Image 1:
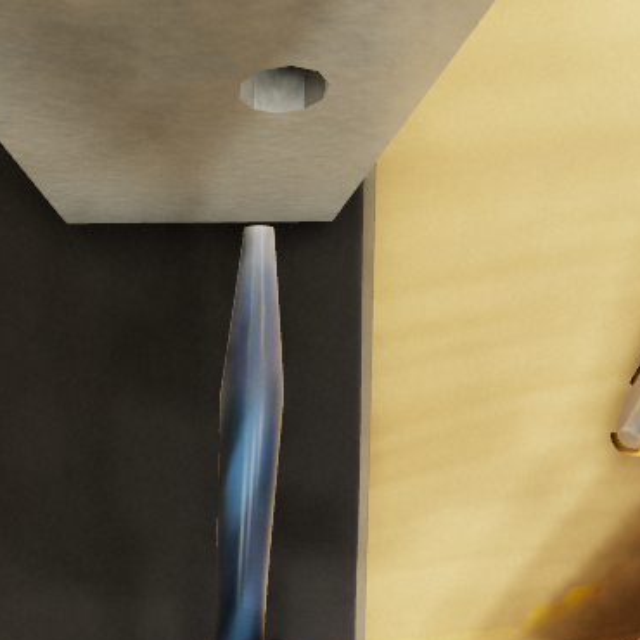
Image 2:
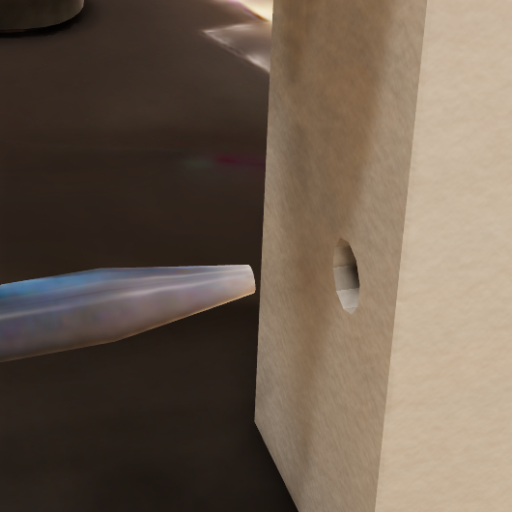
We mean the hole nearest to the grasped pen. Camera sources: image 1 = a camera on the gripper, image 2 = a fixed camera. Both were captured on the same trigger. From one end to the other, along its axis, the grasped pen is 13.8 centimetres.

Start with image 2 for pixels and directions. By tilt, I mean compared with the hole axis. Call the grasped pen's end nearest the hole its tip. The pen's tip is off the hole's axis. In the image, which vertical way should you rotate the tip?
Down
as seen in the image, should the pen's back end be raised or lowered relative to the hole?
it should be raised.
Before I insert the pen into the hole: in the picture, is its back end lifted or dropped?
Dropped
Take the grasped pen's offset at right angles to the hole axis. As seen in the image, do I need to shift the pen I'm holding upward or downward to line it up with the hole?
downward
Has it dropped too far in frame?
No
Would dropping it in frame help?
Yes
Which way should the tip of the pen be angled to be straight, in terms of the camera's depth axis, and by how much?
Away from the camera, 4°
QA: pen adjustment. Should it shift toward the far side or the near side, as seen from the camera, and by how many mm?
Near side, 2.6 mm
